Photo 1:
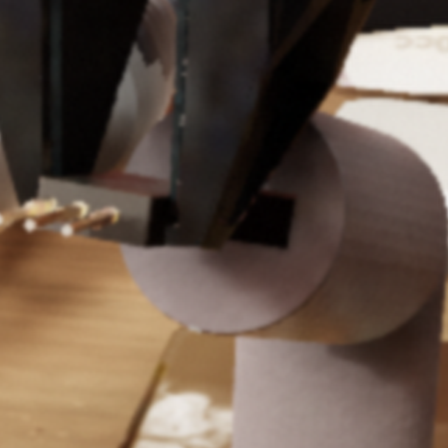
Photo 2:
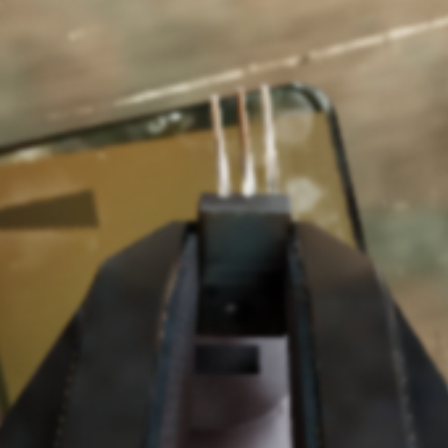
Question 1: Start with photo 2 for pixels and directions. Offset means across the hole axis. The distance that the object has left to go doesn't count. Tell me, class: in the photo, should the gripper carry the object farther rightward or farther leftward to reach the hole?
It should carry it farther leftward.
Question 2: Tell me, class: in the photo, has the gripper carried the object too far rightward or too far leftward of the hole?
It has carried it too far rightward.
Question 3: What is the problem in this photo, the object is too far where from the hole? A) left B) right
B
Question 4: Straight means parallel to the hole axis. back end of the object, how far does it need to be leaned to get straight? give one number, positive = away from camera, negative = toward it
-6.5°
